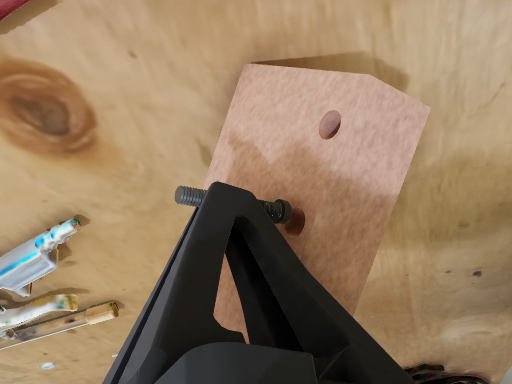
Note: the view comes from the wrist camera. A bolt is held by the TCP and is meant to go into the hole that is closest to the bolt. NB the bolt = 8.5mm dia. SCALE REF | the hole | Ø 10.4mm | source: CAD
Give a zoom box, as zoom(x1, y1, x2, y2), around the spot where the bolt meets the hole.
zoom(250, 160, 350, 260)
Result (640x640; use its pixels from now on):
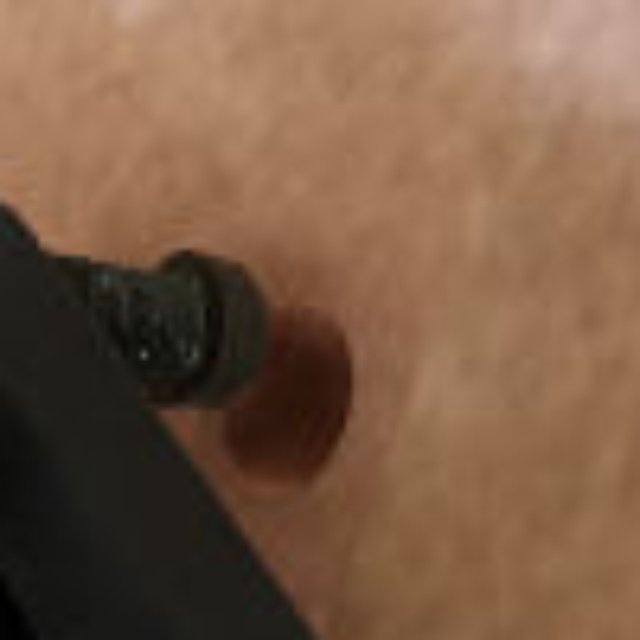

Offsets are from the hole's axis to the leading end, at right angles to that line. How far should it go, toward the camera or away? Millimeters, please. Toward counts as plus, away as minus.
+2.6 mm

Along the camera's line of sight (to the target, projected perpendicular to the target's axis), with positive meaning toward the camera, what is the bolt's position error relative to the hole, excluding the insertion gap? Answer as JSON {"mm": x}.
{"mm": -2.6}

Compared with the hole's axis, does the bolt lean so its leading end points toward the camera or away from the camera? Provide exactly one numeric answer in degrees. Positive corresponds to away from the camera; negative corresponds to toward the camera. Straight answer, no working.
-3

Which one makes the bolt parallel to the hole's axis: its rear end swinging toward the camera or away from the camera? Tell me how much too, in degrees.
toward, 3°

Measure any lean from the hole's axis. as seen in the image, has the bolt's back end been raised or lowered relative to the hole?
it's been lowered.

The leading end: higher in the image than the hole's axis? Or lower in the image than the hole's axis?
higher

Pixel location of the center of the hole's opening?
(286,398)

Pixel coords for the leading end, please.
(236,339)

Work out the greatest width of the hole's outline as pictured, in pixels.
195 px

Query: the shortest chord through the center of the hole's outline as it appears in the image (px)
126 px

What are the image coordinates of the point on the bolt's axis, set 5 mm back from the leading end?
(161,326)

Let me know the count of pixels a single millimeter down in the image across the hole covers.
18.7

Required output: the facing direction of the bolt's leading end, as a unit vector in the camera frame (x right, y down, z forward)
[0.83, 0.16, 0.53]

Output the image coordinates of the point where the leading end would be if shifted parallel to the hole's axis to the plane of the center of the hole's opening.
(267,347)
